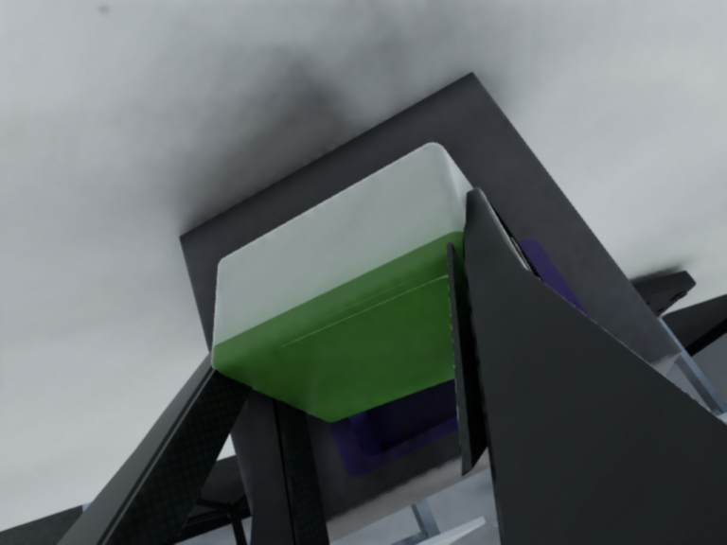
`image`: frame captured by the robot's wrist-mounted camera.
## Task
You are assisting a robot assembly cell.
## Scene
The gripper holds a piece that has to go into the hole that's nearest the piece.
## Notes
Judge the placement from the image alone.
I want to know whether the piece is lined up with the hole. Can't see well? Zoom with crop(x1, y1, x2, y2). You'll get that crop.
crop(160, 115, 590, 545)
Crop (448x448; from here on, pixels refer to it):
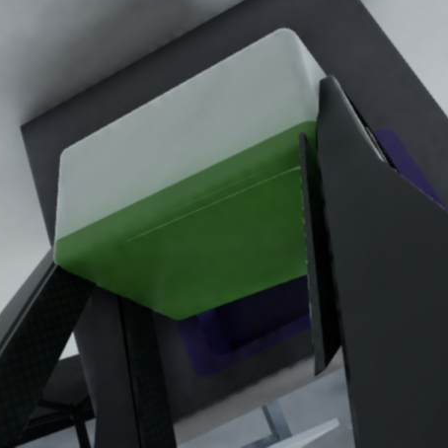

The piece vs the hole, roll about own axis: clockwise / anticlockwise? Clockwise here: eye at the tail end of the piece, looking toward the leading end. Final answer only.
Clockwise

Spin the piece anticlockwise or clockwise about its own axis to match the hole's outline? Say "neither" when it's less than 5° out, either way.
Anticlockwise

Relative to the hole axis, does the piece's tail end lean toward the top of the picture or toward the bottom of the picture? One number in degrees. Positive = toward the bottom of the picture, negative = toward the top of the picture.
-7

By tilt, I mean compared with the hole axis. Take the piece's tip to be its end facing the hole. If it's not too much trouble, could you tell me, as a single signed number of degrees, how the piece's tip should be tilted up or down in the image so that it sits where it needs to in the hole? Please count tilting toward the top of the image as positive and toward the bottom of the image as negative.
+7°

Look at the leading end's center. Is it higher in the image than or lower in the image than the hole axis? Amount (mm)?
2 mm higher

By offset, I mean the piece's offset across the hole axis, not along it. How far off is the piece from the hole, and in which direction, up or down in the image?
2 mm up

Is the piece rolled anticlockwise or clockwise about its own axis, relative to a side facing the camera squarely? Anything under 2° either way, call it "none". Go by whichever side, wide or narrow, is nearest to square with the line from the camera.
Clockwise

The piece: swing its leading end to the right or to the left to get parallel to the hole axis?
Left

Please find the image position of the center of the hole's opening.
(296, 248)

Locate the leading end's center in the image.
(271, 230)

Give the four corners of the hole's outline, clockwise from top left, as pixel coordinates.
(171, 248), (375, 143), (442, 247), (213, 360)

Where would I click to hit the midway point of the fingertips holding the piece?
(217, 179)

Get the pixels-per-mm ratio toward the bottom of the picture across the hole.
4.4

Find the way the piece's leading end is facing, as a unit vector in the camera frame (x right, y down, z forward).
[0.55, 0.45, 0.70]

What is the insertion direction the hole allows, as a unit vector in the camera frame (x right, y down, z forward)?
[0.31, 0.39, 0.87]

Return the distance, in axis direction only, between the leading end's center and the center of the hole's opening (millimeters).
8

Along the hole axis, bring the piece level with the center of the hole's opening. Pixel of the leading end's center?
(279, 240)
